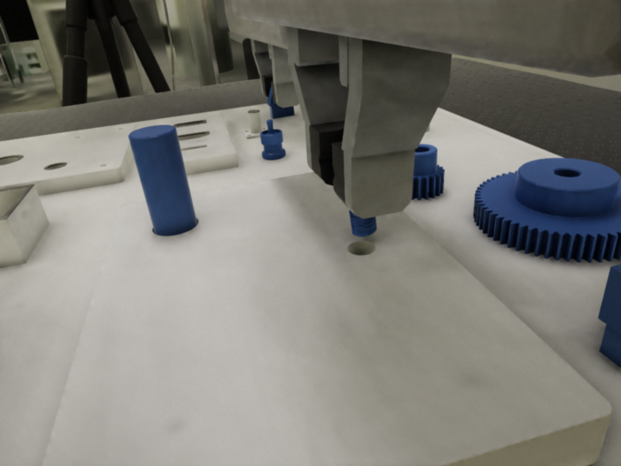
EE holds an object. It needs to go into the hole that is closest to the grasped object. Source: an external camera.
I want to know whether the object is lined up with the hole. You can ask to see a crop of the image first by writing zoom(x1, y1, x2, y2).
zoom(320, 180, 420, 280)
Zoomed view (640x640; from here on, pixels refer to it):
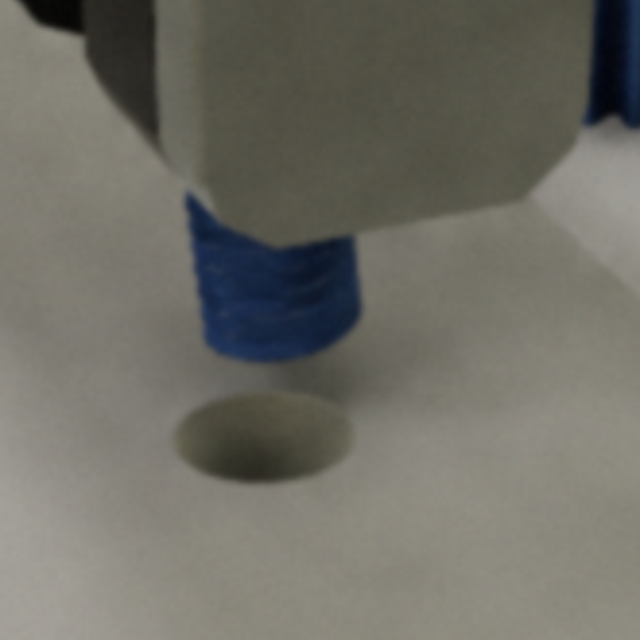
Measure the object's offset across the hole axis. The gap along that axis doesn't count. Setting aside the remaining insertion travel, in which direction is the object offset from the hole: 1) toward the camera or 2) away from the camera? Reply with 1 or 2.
2
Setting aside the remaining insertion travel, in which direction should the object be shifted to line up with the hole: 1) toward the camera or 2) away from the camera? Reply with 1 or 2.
1
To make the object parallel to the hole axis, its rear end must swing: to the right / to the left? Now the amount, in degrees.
Right, 4°
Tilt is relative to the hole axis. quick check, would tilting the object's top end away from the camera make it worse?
no
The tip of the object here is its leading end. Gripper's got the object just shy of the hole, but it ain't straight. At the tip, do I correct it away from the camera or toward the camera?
Toward
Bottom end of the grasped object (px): [282, 321]
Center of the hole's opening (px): [265, 434]
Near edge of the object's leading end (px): [285, 363]
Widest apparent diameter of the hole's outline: 180 px
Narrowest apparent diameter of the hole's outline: 89 px
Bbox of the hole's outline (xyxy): [176, 390, 355, 480]
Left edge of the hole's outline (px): [175, 437]
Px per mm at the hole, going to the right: 20.2
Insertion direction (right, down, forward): [0.09, 0.88, 0.46]
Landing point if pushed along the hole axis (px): [285, 384]
